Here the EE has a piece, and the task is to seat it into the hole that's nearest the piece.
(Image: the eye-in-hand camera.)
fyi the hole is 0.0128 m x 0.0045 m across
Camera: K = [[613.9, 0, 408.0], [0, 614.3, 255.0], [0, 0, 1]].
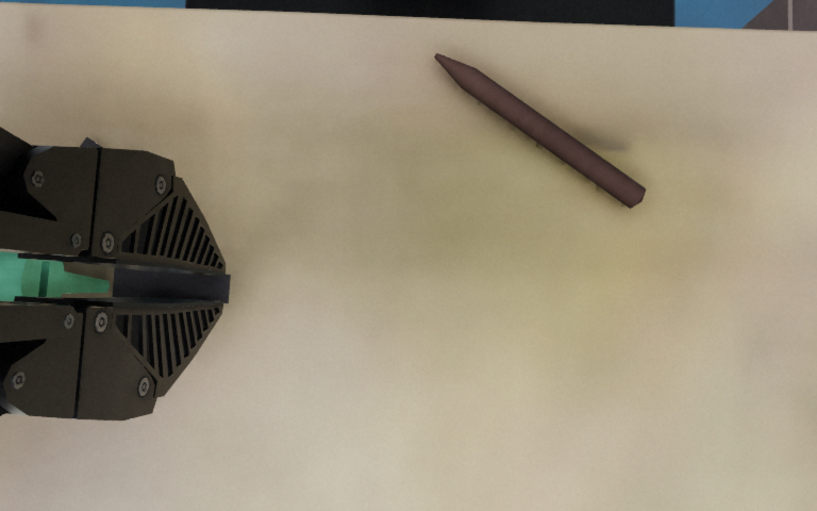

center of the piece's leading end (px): (113, 282)
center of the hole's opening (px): (44, 280)
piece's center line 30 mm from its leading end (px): (205, 287)
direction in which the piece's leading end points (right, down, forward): [-0.99, -0.06, -0.10]
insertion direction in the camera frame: [-1.00, -0.05, 0.01]
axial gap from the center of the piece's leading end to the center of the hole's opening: 23.7 mm
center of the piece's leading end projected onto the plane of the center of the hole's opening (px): (43, 278)

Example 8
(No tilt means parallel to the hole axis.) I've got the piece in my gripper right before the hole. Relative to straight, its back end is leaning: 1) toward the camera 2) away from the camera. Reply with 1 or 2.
2

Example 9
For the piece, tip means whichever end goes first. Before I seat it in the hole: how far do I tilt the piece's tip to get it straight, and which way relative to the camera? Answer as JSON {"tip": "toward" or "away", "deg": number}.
{"tip": "away", "deg": 6}

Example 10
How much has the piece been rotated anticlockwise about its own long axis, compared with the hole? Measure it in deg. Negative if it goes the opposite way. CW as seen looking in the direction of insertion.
3

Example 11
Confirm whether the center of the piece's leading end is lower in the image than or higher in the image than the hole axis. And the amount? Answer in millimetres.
higher, 0.7 mm

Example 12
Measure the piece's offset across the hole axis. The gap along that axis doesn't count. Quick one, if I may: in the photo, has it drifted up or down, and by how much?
Up, 0.7 mm
